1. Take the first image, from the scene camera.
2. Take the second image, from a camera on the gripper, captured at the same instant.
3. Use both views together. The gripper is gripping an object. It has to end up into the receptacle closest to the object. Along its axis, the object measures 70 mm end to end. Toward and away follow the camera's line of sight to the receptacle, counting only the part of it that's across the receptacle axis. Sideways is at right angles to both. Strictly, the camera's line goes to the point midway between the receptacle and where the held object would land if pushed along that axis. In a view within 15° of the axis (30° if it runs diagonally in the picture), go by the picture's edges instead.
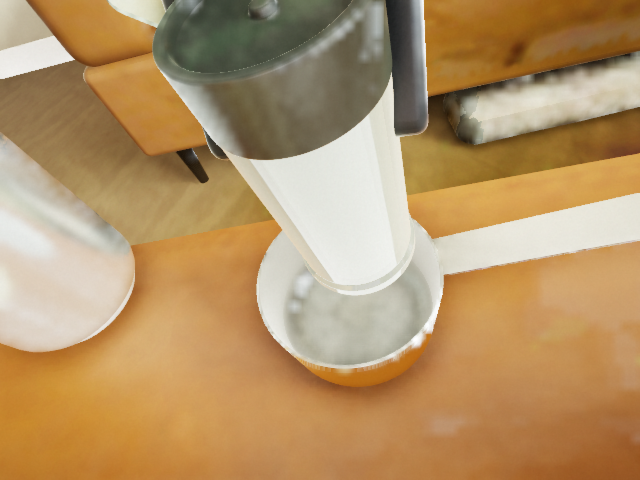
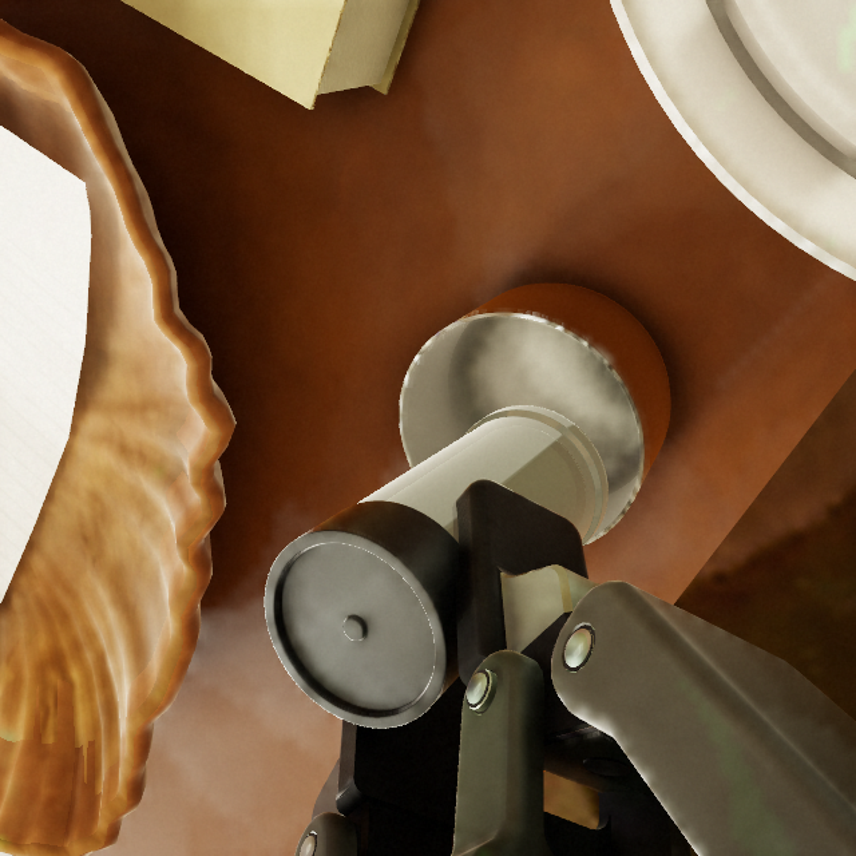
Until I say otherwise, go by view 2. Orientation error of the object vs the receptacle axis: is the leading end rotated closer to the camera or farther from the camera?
farther

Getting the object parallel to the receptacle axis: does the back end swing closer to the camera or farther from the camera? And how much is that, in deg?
farther, 4°

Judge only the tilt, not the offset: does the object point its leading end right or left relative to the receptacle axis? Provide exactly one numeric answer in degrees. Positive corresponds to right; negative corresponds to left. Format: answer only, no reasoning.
5

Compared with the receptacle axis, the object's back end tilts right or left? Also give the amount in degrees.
left, 5°

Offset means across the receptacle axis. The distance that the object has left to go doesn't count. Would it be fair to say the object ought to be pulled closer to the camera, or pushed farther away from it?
pulled
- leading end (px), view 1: (357, 242)
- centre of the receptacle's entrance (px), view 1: (345, 272)
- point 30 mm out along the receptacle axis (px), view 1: (325, 208)
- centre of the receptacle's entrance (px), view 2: (514, 438)
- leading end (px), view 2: (531, 481)
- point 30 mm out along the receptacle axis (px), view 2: (455, 501)
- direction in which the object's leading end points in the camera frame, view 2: [0.47, -0.27, 0.84]
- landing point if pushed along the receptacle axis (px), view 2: (536, 476)
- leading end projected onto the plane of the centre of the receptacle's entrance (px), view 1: (358, 247)
